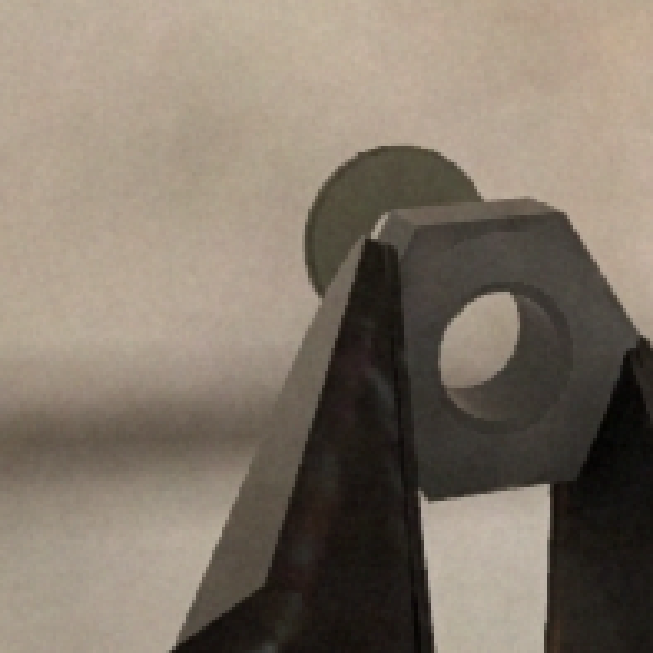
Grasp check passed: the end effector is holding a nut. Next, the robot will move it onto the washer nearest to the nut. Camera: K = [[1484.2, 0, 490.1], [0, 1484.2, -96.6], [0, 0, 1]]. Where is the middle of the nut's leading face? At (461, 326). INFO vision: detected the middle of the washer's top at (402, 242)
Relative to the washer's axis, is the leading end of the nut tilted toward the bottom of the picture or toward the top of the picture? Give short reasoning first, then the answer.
Leading end at (461, 326)
10 mm back along its center line: (513, 366)
If it were straight, that would be at (523, 348)
The difference has a component of 20.2 px toward the bottom of the picture
At about 19.28 px/mm, that's 20.2 / 19.28 = 1.0 mm
Its back end leans asin(1.0 / 10) = 6° that way, so its leading end points toward the top of the picture
=> Up
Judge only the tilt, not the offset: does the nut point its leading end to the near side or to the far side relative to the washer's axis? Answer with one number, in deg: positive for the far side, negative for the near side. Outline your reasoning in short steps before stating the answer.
Leading end at (461, 326)
10 mm back along its center line: (513, 366)
If it were straight, that would be at (523, 348)
The difference has a component of 4.5 px to the near side
At about 17.13 px/mm, that's 4.5 / 17.13 = 0.3 mm
Its back end leans asin(0.3 / 10) = 2° that way, so its leading end points to the far side
=> 2
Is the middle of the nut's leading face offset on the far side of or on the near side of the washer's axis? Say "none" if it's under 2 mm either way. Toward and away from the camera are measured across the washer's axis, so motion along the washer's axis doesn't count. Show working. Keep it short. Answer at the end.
Leading end at (461, 326), washer at (402, 242)
Gap along the axis ≈ 33.5 mm
Pushed straight on, it lands at (323, 276)
Its miss has a component of 66.1 px to the near side
Scale that way ≈ 11.68 px/mm
Offset = 66.1 / 11.68 = 5.7 mm
=> Near side
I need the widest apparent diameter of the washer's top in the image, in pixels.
197 px
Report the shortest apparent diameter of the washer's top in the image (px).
181 px
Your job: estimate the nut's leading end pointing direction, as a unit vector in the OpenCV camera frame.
[-0.30, 0.05, 0.95]
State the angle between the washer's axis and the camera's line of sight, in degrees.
18 degrees
